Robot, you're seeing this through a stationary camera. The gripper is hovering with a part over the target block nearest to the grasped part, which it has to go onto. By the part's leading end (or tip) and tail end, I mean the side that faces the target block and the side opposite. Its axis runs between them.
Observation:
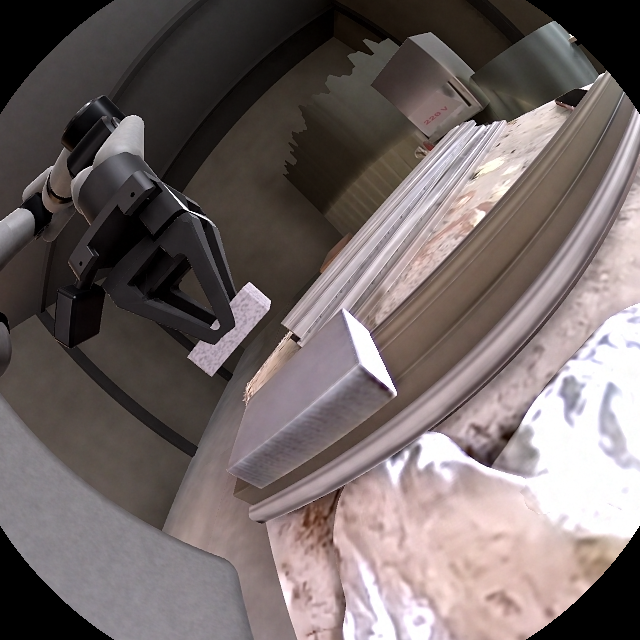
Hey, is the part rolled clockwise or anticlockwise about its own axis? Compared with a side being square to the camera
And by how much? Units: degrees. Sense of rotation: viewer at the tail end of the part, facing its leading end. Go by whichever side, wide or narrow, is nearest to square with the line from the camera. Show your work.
Across its leading end, its midline runs from (216, 368) to (270, 304)
Square to the camera, that would run from (214, 372) to (269, 303)
So it's rolled about 19° clockwise
Answer: 19° clockwise

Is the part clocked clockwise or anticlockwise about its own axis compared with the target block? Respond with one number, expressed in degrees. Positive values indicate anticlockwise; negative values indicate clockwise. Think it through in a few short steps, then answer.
Across its leading end, its midline runs from (216, 368) to (270, 304)
Matched to the target block, that would run from (218, 364) to (269, 306)
So it's rolled about 11° anticlockwise
Answer: +11

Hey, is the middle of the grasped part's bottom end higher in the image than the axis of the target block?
yes

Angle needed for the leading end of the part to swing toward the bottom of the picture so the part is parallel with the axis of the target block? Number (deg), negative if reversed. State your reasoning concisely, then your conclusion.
Leading end at (241, 337)
10 mm back along its center line: (230, 327)
If it were straight, that would be at (229, 328)
The difference has a component of 0.3 px toward the top of the picture
At about 1.54 px/mm, that's 0.3 / 1.54 = 0.2 mm
Its tail end leans asin(0.2 / 10) = 1° that way, so its leading end points toward the bottom of the picture
Answer: -1

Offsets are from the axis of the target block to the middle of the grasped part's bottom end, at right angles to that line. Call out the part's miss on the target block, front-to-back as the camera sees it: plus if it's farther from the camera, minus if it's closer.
+30.9 mm

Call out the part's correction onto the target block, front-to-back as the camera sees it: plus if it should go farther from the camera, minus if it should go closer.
-30.9 mm
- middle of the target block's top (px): (284, 387)
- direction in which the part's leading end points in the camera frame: [0.72, 0.64, 0.27]
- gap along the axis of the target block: 33.4 mm
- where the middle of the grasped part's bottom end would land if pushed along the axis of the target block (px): (281, 368)
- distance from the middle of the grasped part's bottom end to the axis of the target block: 32.0 mm
